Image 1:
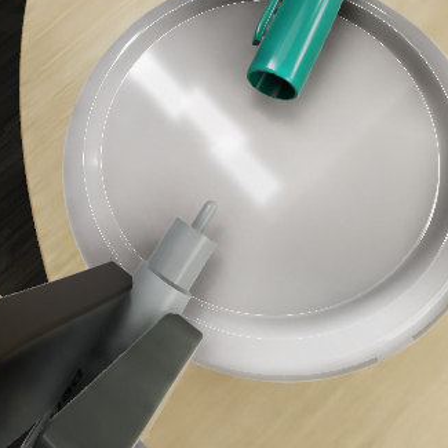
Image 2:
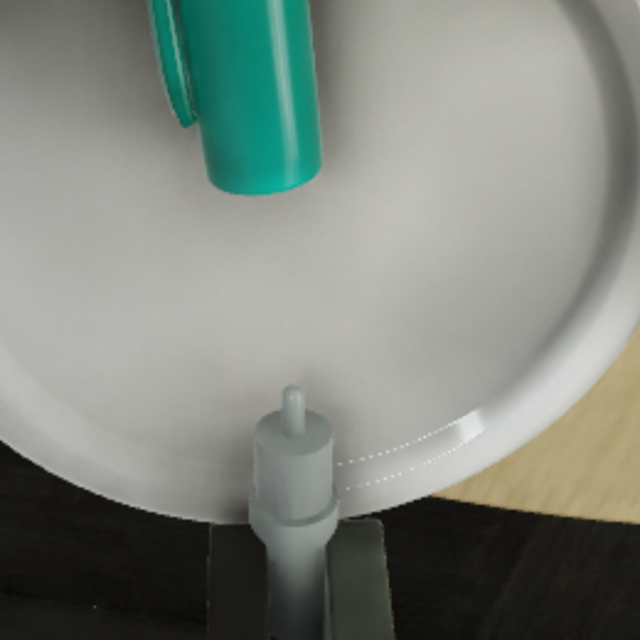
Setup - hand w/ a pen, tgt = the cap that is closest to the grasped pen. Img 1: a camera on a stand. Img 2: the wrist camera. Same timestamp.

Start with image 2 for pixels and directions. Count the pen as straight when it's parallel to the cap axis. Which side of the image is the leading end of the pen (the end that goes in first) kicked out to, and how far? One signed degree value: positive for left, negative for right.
-6°
